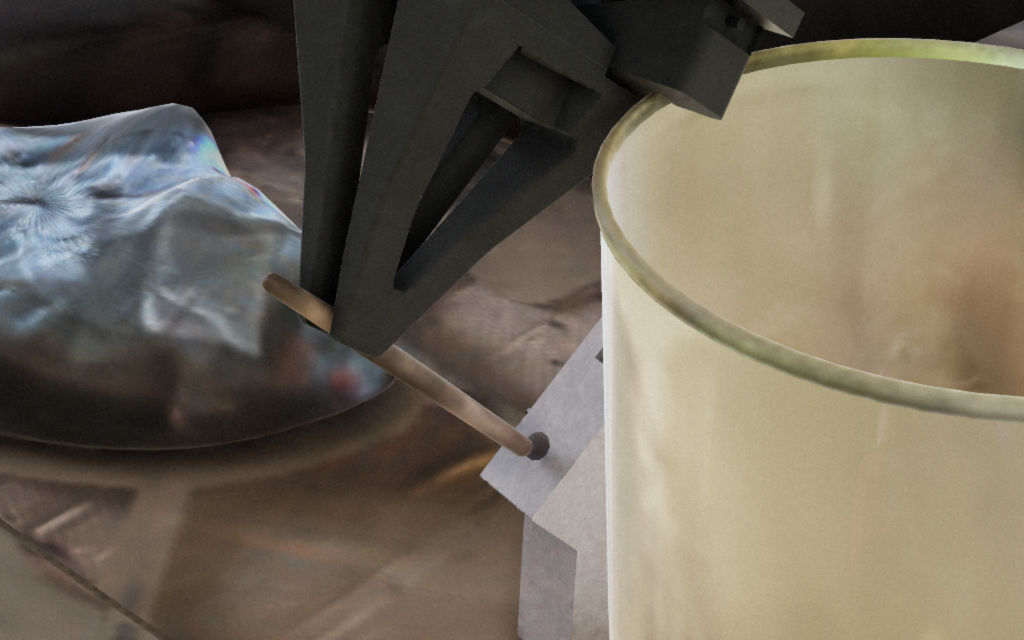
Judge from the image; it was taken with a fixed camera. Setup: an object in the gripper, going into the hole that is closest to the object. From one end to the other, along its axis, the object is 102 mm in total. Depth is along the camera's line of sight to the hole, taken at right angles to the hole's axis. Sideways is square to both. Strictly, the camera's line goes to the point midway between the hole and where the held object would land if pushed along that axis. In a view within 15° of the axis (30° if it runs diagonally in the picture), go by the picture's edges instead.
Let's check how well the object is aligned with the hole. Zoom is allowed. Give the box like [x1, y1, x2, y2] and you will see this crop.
[450, 380, 580, 510]
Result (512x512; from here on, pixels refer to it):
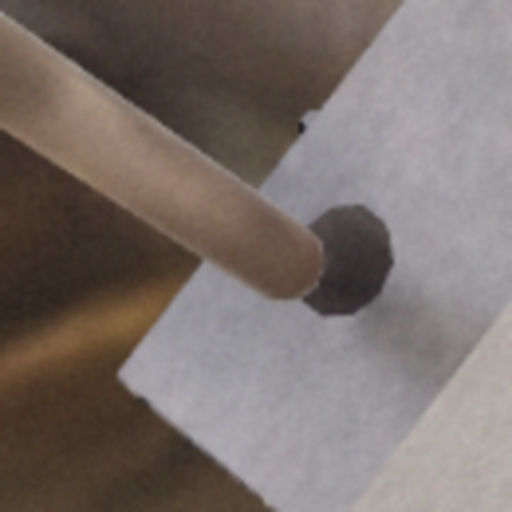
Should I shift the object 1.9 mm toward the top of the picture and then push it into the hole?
Yes. It's already straight, so go ahead.
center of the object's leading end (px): (304,274)
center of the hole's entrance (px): (341,261)
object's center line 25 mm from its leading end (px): (78,126)
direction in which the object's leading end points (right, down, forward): [0.52, 0.37, 0.77]
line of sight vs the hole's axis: 37°
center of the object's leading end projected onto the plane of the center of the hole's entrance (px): (325,289)
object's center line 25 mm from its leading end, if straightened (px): (85,120)
